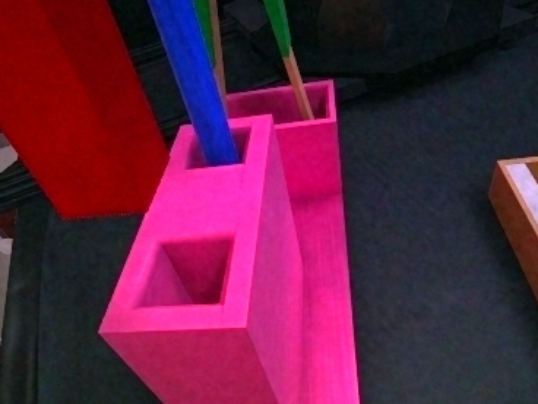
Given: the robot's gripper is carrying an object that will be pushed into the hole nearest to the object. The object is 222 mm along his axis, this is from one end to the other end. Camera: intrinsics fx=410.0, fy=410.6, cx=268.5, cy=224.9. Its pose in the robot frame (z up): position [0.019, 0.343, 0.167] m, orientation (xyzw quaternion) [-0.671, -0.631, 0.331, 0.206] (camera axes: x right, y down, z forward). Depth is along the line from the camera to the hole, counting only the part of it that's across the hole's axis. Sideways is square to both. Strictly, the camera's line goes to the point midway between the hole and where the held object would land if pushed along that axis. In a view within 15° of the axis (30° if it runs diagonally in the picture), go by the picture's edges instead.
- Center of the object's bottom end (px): (120, 187)
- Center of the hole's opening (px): (185, 267)
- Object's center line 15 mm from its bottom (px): (78, 109)
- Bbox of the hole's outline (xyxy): [130, 231, 234, 308]
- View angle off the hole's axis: 45 deg
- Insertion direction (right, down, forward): [0.18, 0.69, 0.70]
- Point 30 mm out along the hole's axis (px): (134, 170)
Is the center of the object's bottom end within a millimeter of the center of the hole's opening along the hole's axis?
No
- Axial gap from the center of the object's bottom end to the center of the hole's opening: 32 mm
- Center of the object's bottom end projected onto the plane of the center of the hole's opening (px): (182, 295)
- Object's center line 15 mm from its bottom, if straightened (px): (76, 110)
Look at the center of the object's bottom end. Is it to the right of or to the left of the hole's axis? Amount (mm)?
4 mm left
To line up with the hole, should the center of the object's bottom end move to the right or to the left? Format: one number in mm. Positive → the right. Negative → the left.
4
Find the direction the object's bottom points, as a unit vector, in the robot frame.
[0.02, -0.01, -1.00]
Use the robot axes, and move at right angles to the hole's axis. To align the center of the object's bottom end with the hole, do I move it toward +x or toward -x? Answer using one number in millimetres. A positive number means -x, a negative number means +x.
8
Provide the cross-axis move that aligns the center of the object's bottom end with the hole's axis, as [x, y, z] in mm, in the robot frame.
[-8.1, -0.5, 0.0]
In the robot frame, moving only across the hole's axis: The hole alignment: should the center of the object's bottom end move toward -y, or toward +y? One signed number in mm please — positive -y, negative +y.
0
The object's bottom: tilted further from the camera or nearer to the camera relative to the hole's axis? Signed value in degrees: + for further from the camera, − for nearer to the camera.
-1
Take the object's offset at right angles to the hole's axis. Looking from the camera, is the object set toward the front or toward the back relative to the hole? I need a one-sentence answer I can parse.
It is set toward the front.
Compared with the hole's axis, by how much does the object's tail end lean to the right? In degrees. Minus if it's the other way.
1
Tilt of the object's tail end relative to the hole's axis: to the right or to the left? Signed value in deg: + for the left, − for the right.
-1
